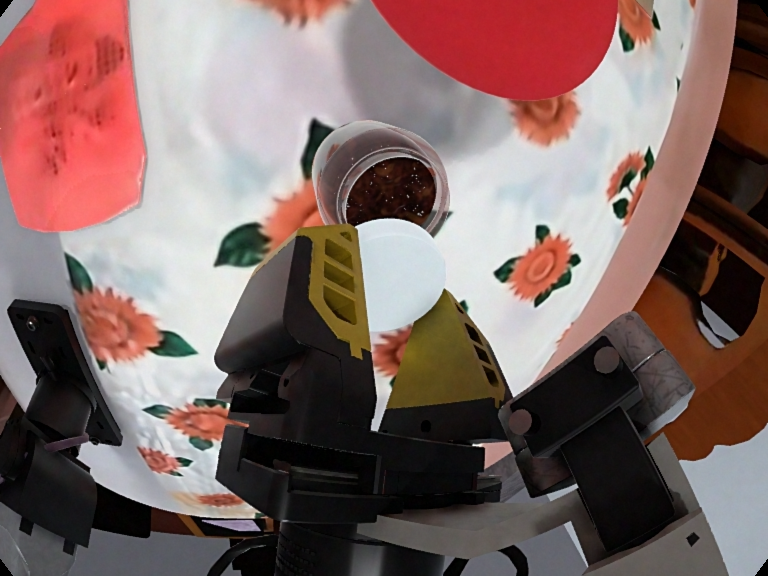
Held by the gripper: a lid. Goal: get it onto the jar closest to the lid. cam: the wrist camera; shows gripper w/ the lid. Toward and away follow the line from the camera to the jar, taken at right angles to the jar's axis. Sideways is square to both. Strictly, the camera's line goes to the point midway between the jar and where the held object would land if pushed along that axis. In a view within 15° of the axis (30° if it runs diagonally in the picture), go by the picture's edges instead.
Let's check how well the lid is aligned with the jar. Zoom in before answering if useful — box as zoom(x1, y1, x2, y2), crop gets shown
zoom(260, 50, 610, 400)
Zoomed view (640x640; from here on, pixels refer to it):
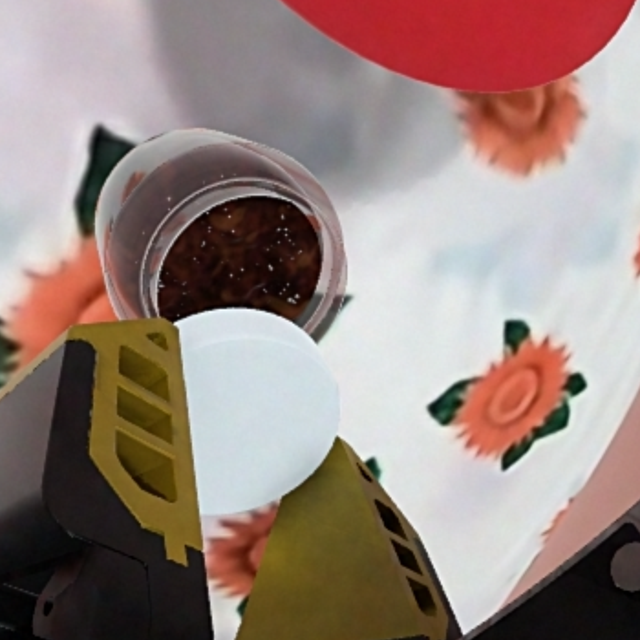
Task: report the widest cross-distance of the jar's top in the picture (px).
211 px
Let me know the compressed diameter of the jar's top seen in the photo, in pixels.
186 px
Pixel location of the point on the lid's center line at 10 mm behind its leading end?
(231,432)
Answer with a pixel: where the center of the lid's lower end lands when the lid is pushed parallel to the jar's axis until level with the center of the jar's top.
(217,397)
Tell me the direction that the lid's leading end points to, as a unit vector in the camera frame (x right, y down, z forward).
[-0.20, -0.63, 0.75]
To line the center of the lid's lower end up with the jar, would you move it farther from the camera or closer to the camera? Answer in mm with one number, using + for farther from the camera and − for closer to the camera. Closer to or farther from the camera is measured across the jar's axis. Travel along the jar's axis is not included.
-20.4
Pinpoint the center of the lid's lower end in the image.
(223,407)
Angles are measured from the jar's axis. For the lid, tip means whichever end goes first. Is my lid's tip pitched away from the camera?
No.
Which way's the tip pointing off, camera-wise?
Toward the camera.
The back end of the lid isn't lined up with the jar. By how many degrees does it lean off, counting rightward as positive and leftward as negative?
-6°
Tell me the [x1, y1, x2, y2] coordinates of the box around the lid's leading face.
[111, 308, 329, 488]
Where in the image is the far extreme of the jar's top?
(297,365)
